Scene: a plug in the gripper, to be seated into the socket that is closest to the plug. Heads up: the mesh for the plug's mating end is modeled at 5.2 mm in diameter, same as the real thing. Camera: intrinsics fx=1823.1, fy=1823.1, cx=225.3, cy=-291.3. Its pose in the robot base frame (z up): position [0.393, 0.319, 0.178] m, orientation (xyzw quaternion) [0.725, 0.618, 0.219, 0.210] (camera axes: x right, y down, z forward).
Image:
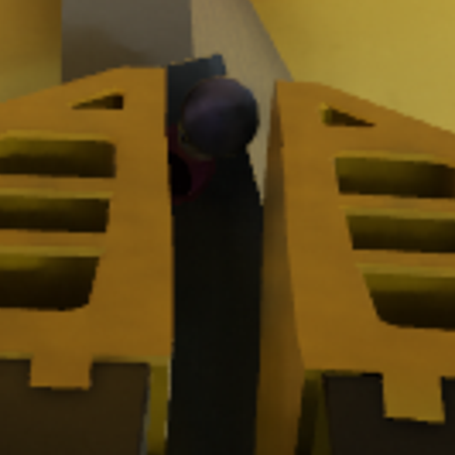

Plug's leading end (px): (202, 134)
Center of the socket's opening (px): (176, 164)
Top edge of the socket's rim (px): (176, 131)
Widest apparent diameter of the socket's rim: 65 px
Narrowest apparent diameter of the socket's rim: 63 px
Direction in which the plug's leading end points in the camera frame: [-0.11, 0.32, 0.94]
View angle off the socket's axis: 13°
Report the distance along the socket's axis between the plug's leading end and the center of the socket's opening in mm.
Hard to tell from nearly end-on: probably 0 to 19 mm. A side view would help.
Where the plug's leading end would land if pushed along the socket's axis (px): (199, 137)
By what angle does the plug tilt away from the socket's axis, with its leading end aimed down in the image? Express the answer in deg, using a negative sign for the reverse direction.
-5
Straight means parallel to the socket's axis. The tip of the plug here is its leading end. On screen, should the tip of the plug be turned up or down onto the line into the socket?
down
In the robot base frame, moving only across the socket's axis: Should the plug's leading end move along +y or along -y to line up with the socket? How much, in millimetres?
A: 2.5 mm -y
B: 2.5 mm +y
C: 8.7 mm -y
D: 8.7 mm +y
A
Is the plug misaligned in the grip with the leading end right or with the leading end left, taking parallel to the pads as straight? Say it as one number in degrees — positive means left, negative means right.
+4
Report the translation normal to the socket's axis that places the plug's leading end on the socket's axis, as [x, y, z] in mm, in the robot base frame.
[0.7, -2.5, 2.4]
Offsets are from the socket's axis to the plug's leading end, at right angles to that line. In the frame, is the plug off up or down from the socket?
up
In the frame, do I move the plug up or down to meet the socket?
down
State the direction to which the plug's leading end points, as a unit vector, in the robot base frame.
[0.78, -0.19, -0.59]
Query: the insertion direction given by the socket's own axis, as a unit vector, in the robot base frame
[0.82, -0.26, -0.52]
